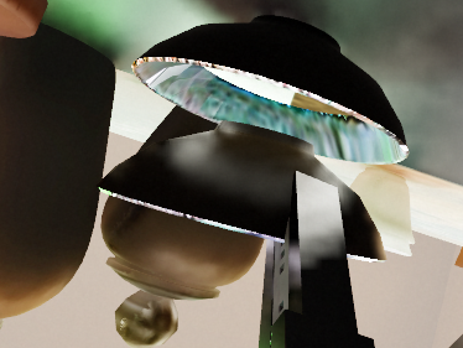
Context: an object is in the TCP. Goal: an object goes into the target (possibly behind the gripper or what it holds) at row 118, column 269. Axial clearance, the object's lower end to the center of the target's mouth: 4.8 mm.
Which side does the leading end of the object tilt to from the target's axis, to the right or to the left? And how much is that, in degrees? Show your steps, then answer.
Leading end at [266, 134]
20 mm back along its center line: [249, 200]
If it were straight, that would be at [245, 198]
The difference has a component of 3.9 px to the right
At about 3.42 px/mm, that's 3.9 / 3.42 = 1.1 mm
Its rear end leans asin(1.1 / 20) = 3° that way, so its leading end points to the left
=> left, 3°

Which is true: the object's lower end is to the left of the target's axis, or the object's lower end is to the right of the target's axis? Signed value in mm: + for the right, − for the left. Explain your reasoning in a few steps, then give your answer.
Leading end at [266, 134], target at [269, 118]
Gap along the axis ≈ 4.8 mm
Pushed straight in, it lands at [271, 119]
Its miss has a component of 2.7 px to the right
Scale that way ≈ 3.33 px/mm
Offset = 2.7 / 3.33 = 0.8 mm
=> 0.8

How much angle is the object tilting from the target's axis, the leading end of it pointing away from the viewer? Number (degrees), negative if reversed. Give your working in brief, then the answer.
If it were straight, the object would be seen about 80° from end-on
It's seen about 84° from end-on
Its rear end leans 84 - 80 = 4° away from the viewer, so its leading end points toward the viewer
=> -4

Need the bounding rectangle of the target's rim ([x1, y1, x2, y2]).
[138, 62, 401, 162]

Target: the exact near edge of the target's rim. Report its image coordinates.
[279, 86]

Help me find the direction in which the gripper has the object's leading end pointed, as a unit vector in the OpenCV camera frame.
[0.25, -0.95, 0.17]

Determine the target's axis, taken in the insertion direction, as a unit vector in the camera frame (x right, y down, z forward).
[0.29, -0.93, 0.23]

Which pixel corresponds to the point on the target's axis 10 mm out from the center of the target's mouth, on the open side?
[258, 149]

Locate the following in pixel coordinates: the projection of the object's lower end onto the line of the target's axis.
[264, 133]
